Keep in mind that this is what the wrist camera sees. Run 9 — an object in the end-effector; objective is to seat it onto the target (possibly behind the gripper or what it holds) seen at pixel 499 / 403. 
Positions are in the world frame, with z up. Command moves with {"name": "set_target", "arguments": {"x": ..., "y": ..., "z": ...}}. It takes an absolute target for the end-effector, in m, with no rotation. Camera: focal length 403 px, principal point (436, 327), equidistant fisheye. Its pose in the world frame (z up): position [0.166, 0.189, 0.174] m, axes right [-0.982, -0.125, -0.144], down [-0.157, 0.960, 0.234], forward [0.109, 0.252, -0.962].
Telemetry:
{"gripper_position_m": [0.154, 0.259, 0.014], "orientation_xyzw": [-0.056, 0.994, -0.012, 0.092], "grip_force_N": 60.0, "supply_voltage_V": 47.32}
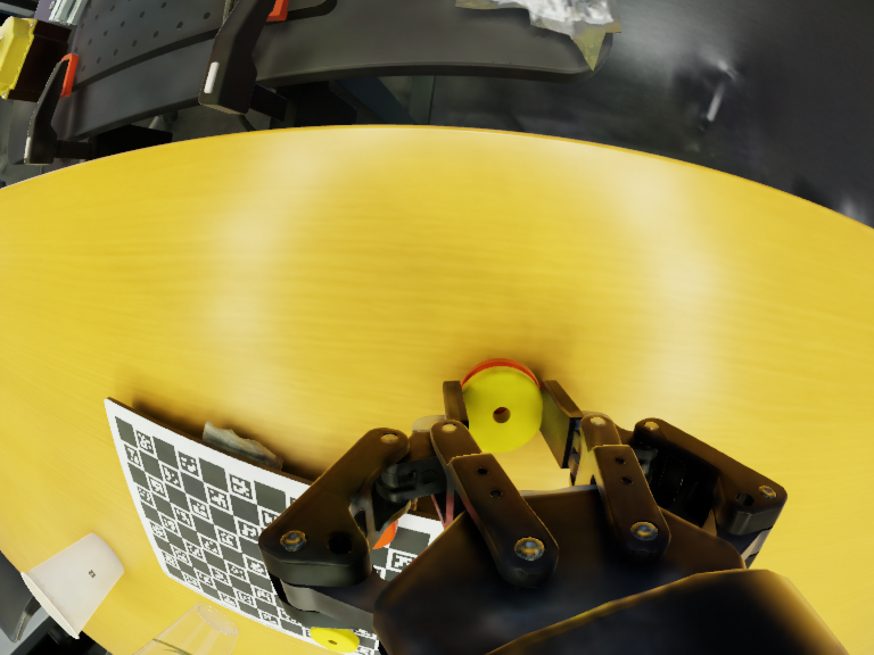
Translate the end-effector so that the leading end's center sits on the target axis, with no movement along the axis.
{"name": "set_target", "arguments": {"x": 0.153, "y": 0.259, "z": 0.014}}
